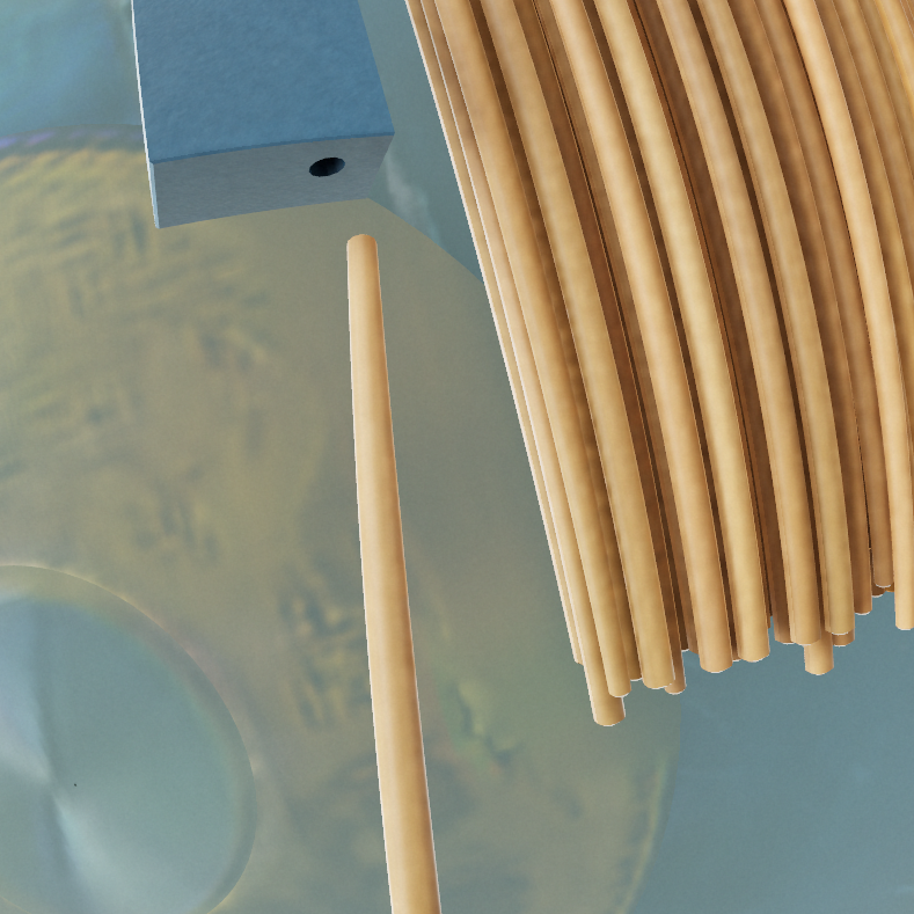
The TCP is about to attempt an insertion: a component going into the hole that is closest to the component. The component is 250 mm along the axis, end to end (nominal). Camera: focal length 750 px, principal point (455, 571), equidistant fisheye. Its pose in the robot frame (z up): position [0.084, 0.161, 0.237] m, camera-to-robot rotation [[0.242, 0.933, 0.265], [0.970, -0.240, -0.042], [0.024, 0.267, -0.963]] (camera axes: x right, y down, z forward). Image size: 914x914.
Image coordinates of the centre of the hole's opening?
(327, 167)
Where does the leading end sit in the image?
(361, 240)
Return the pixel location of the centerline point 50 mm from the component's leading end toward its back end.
(378, 504)
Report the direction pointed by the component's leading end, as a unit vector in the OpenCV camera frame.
[-0.10, -0.96, 0.26]
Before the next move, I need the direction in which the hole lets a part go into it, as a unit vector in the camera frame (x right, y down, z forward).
[-0.24, -0.97, -0.04]
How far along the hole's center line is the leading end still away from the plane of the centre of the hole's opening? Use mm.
15 mm
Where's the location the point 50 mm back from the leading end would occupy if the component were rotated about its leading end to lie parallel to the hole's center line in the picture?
(429, 515)
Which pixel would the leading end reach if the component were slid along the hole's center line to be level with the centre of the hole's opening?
(344, 172)
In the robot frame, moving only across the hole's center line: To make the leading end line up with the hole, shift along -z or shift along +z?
+z
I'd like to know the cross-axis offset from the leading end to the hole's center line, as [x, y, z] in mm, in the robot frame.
[-0.8, -2.7, 3.5]
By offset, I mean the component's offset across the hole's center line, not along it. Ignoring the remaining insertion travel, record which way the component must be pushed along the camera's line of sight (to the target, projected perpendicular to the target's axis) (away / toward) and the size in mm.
Toward, 3 mm
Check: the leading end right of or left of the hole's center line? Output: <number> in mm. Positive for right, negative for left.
3
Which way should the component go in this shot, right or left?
It should go left.
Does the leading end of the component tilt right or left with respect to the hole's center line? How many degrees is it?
Right, 8 deg
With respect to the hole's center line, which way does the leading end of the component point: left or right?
Right
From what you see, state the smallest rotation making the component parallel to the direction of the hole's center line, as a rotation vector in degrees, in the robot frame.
[-2, 17, 7]
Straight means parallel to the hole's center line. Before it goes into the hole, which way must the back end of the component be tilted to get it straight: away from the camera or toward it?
The back end must be tilted 17° away from the camera.
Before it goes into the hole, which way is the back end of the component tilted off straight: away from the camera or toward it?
The back end is tilted 17° toward the camera.
